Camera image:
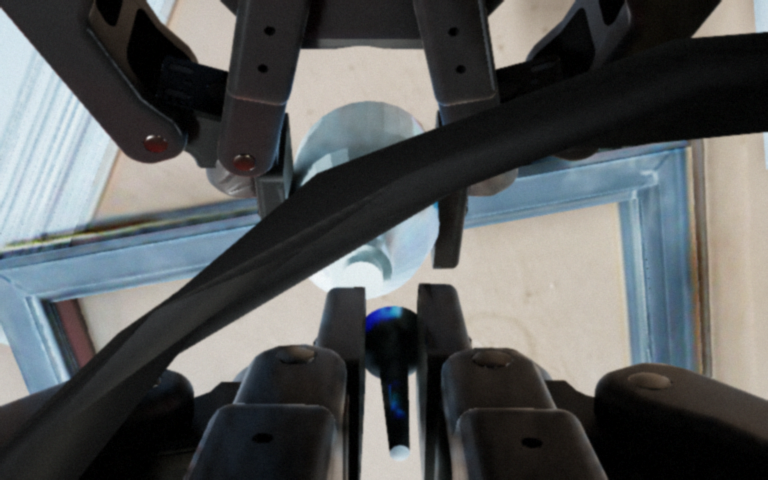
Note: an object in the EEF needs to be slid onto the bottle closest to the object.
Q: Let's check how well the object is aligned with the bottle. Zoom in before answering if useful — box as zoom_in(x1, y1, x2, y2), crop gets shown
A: zoom_in(180, 100, 550, 470)
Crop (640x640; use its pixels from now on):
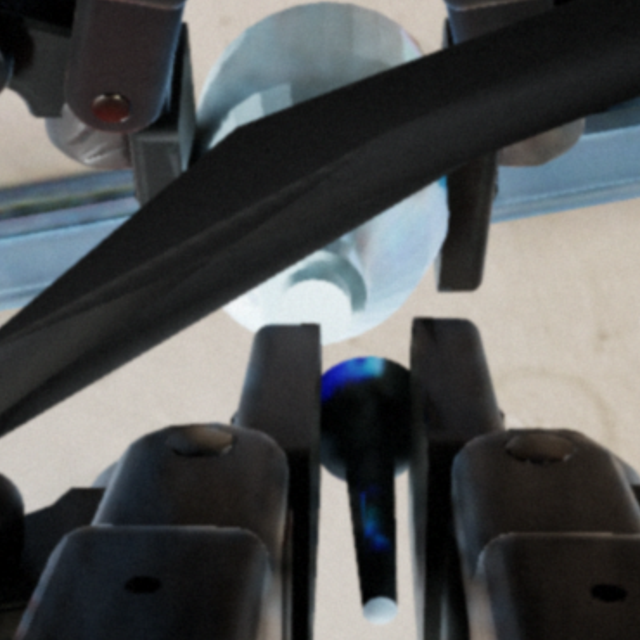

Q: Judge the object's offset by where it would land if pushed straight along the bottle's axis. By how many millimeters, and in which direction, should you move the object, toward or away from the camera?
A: 2 mm away from the camera

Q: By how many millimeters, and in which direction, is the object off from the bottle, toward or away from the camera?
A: 2 mm toward the camera
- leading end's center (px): (366, 410)
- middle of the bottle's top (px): (314, 313)
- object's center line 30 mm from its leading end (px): (381, 606)
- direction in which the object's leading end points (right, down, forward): [-0.04, -0.47, 0.88]
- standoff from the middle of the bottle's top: 27 mm
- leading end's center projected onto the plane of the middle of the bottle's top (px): (358, 298)
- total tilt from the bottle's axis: 5°
